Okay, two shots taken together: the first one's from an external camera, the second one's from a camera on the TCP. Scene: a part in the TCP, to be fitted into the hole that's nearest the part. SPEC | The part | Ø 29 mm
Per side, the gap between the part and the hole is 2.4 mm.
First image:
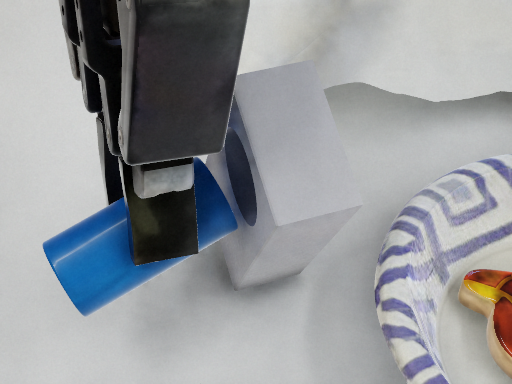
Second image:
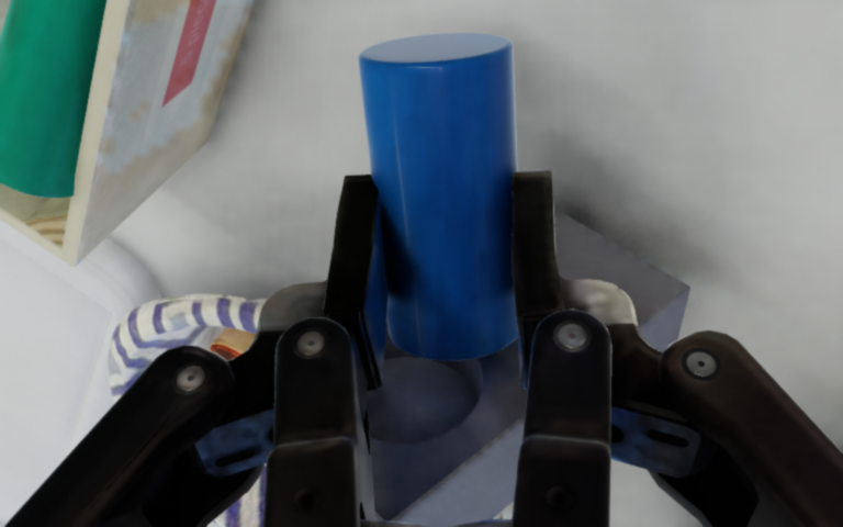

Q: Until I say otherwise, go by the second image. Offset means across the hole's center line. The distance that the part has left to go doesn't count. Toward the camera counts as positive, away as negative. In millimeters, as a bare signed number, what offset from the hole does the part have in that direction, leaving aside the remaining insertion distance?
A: -8.9
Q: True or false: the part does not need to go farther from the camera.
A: True
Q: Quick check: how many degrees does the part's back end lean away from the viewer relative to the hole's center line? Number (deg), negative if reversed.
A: 16
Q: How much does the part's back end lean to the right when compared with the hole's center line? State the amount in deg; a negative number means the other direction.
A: -3
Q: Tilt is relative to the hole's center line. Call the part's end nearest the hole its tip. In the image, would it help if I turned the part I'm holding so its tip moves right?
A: No
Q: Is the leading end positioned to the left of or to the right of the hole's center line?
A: Right
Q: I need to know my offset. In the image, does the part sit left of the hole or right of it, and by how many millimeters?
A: Right of it, 11.4 mm
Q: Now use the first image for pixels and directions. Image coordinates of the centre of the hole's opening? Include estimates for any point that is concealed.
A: (240, 177)
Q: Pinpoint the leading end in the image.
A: (217, 192)
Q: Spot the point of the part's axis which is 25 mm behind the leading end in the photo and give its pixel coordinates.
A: (154, 228)
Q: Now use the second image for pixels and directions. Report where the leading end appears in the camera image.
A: (455, 327)
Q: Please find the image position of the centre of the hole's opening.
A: (403, 378)
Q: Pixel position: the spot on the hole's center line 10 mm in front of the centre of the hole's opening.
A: (401, 345)
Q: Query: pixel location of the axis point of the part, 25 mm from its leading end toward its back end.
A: (447, 219)
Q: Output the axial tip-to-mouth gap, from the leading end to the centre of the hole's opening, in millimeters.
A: 5.9 mm
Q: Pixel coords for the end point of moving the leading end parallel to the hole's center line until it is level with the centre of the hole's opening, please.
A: (455, 346)
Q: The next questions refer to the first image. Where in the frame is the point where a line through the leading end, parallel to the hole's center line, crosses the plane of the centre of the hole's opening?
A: (233, 188)
